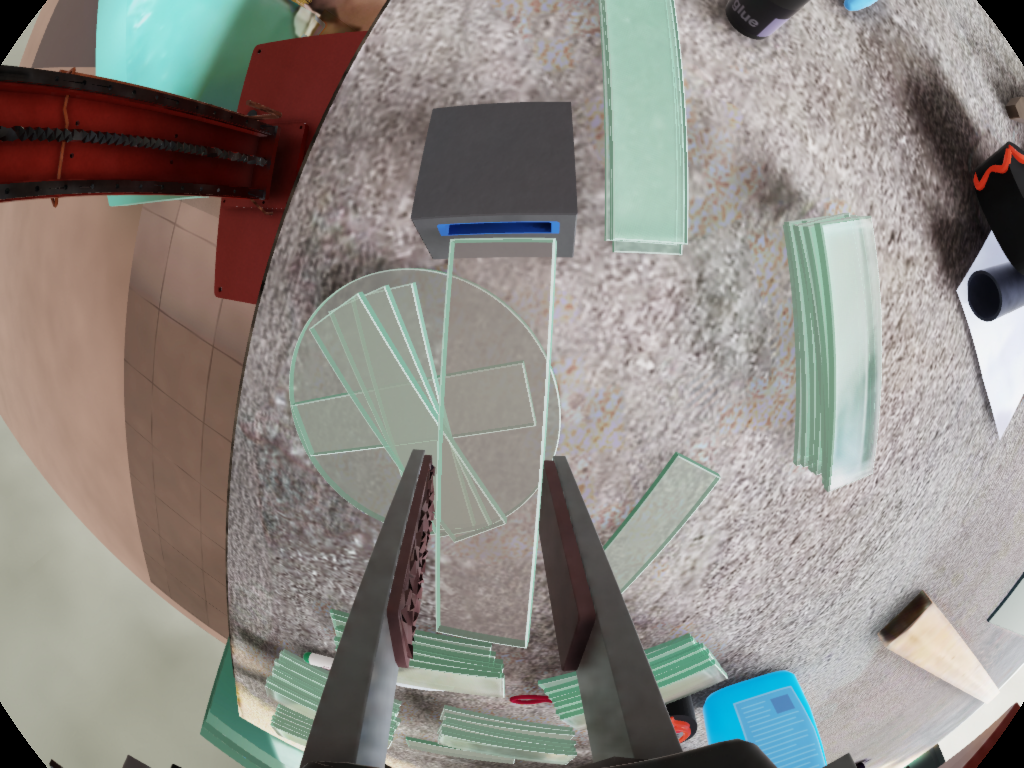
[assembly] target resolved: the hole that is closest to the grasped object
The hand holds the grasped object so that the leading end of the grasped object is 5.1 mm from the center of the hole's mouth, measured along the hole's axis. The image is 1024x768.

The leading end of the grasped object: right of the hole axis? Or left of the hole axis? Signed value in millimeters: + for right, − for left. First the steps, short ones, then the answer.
Leading end at x=502, y=239, hole at x=498, y=227
Gap along the axis ≈ 5.1 mm
Pushed straight in, it lands at x=503, y=224
Its miss has a component of 5.4 px right
Scale that way ≈ 3.52 px/mm
Offset = 5.4 / 3.52 = 1.5 mm
Answer: 1.5

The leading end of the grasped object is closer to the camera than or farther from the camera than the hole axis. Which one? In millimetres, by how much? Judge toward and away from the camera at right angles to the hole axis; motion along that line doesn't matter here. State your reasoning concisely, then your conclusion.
Leading end at x=502, y=239, hole at x=498, y=227
Gap along the axis ≈ 5.1 mm
Pushed straight in, it lands at x=503, y=224
Its miss has a component of 3.6 px closer to the camera
Scale that way ≈ 1.87 px/mm
Offset = 3.6 / 1.87 = 1.9 mm
Answer: closer, 1.9 mm

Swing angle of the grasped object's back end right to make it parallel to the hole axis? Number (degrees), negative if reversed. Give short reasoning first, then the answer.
Leading end at x=502, y=239
50 mm back along its center line: x=491, y=420
If it were straight, that would be at x=493, y=421
The difference has a component of 2.0 px left
At about 3.89 px/mm, that's 2.0 / 3.89 = 0.5 mm
Its back end leans asin(0.5 / 50) = 1° that way, so its leading end points right
Answer: 1

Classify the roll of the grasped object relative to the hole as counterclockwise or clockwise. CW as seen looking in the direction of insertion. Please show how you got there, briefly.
Across its leading end, its midline runs from x=452, y=240 to x=556, y=240
Matched to the hole, that would run from x=450, y=239 to x=556, y=241
So it's rolled about 5° counterclockwise
Answer: counterclockwise

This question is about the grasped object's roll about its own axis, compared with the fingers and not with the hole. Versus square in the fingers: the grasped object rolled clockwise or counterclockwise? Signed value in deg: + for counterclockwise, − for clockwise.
15

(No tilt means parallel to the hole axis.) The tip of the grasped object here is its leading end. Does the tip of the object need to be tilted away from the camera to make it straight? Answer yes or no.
yes

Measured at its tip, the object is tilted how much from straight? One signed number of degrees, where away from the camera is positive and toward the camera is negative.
-14°

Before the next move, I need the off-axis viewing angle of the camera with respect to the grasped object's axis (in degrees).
73°

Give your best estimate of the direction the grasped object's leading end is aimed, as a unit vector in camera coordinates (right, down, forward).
[0.06, -1.00, -0.04]
